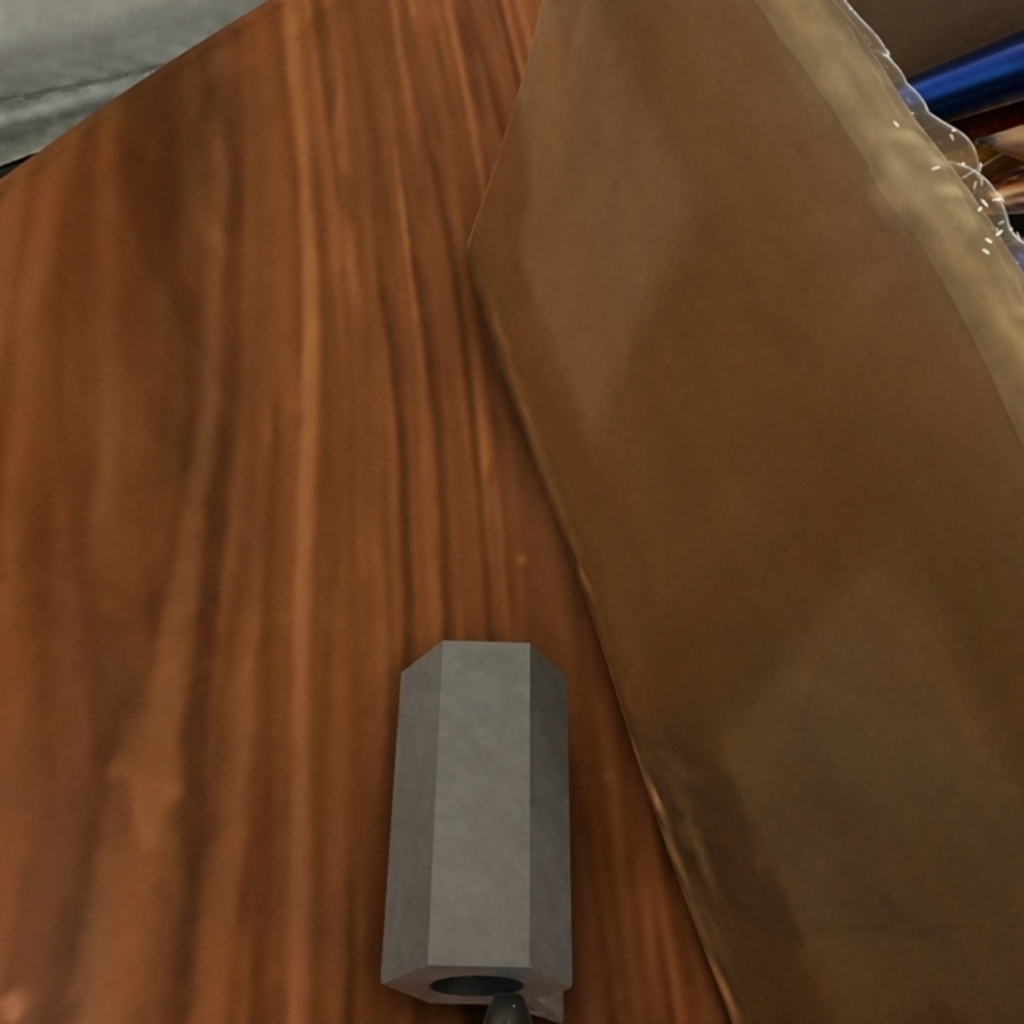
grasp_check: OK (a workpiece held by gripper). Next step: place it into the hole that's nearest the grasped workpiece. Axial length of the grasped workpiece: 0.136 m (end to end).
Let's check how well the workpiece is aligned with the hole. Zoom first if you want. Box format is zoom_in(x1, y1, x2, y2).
zoom_in(320, 704, 640, 1024)
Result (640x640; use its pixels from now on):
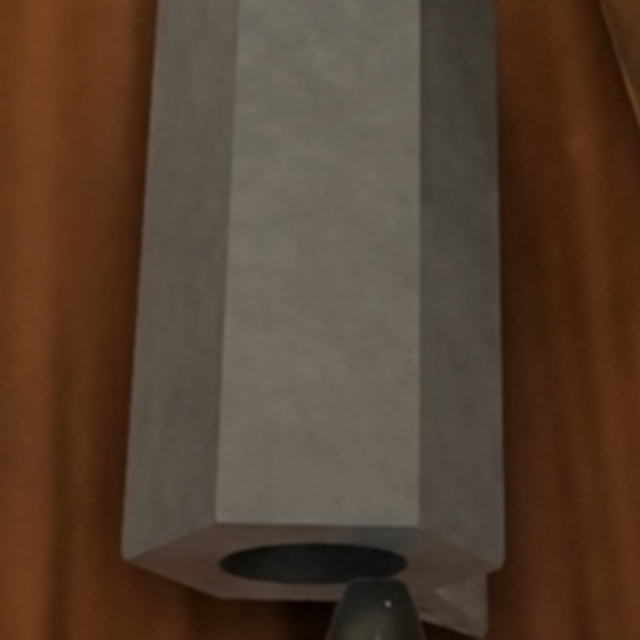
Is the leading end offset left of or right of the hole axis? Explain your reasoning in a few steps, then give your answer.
Leading end at (376,578), hole at (313,564)
Gap along the axis ≈ 1.2 mm
Pushed straight in, it lands at (377,559)
Its miss has a component of 63.8 px right
Scale that way ≈ 16.09 px/mm
Offset = 63.8 / 16.09 = 4.0 mm
Answer: right
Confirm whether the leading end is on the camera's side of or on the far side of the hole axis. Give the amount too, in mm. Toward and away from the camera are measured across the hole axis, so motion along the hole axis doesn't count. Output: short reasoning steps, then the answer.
Leading end at (376,578), hole at (313,564)
Gap along the axis ≈ 1.2 mm
Pushed straight in, it lands at (377,559)
Its miss has a component of 6.3 px towards the camera
Scale that way ≈ 3.73 px/mm
Offset = 6.3 / 3.73 = 1.7 mm
Answer: camera's side, 1.7 mm
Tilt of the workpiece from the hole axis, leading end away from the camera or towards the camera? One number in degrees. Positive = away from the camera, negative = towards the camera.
-14
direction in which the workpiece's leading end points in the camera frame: [0.01, -0.94, 0.35]
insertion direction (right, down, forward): [0.01, -0.83, 0.56]
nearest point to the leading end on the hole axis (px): (312,583)
